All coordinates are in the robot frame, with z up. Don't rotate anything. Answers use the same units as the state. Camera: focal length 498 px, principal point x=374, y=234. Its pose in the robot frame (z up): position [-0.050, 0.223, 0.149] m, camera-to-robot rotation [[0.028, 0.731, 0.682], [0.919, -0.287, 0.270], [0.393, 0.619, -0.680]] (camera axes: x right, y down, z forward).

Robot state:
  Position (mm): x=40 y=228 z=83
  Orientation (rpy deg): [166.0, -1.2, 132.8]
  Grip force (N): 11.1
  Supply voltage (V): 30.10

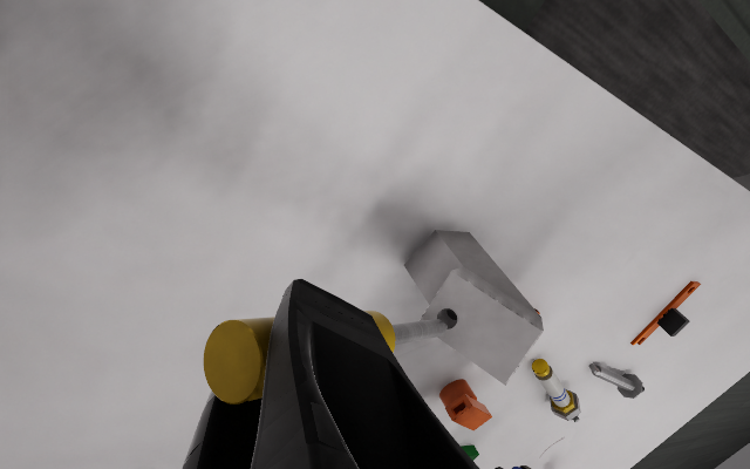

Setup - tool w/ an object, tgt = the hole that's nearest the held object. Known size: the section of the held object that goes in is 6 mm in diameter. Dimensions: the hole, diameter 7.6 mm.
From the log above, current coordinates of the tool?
x=40 y=228 z=83
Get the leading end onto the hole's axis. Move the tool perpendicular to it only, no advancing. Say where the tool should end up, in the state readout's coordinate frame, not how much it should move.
x=39 y=229 z=82
